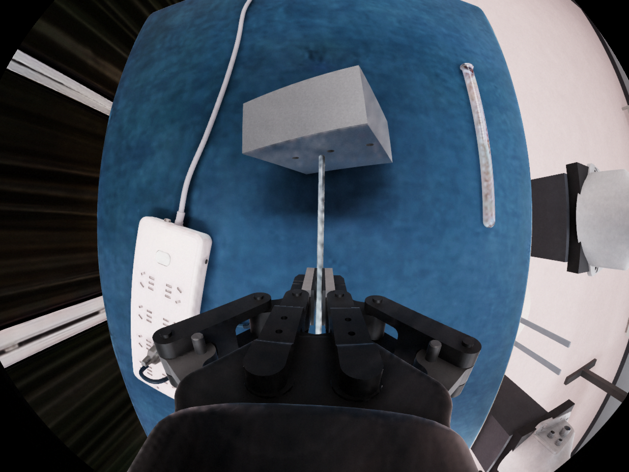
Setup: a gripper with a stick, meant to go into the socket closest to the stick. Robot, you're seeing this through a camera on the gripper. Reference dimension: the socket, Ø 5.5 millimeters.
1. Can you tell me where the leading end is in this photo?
[321, 155]
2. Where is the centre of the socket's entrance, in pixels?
[330, 151]
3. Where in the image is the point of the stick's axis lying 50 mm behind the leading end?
[320, 227]
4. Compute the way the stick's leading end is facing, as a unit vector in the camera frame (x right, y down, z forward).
[0.02, -1.00, 0.01]
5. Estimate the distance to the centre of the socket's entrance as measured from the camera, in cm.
17.5 cm
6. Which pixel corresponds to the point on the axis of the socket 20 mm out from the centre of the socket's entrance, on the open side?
[332, 178]
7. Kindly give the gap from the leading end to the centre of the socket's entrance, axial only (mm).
3.8 mm
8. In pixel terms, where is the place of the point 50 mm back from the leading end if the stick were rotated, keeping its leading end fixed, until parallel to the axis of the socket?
[326, 227]
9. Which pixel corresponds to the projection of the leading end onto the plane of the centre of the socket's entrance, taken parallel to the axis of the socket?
[321, 150]
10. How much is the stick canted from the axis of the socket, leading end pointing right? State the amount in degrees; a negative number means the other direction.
4
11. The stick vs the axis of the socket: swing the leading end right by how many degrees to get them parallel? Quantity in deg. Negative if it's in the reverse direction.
-4
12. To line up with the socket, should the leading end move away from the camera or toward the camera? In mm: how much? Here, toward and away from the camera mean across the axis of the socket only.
Hard to tell from this view: somewhere between 1.0 mm toward and 10.0 mm away. I'd look again from closer, or from another side.
